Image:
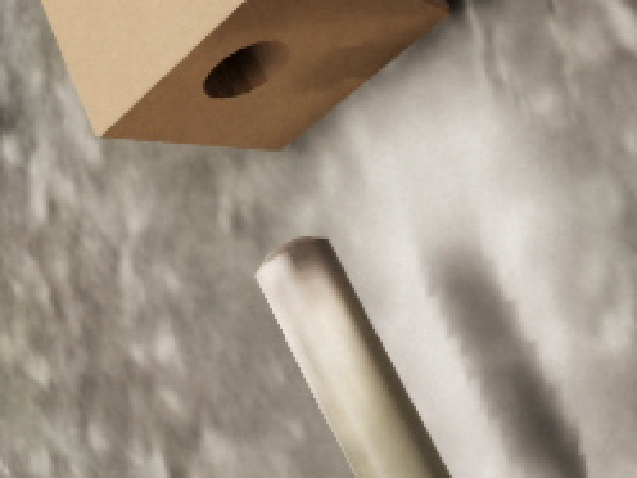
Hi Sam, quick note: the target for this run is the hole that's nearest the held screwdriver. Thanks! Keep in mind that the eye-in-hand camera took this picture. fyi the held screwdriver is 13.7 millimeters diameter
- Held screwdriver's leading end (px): (287, 247)
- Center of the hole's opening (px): (247, 70)
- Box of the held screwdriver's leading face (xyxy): [254, 230, 320, 263]
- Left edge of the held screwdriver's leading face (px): (254, 263)
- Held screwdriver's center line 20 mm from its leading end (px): (339, 351)
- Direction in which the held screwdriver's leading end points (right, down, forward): [-0.44, -0.84, 0.32]
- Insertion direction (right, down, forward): [-0.45, -0.81, 0.38]
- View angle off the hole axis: 64°
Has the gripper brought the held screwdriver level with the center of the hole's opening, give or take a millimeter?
No
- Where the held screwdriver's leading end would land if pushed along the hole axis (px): (216, 107)
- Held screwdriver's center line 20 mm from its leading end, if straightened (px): (341, 350)
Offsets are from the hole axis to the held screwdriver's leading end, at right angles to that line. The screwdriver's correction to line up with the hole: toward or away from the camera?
Toward
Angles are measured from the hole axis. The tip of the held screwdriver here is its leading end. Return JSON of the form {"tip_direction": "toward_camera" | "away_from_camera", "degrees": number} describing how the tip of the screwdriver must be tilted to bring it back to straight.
{"tip_direction": "away_from_camera", "degrees": 4}
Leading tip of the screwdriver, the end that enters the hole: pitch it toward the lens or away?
Away
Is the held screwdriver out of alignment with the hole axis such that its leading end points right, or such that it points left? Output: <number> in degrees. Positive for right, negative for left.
+1
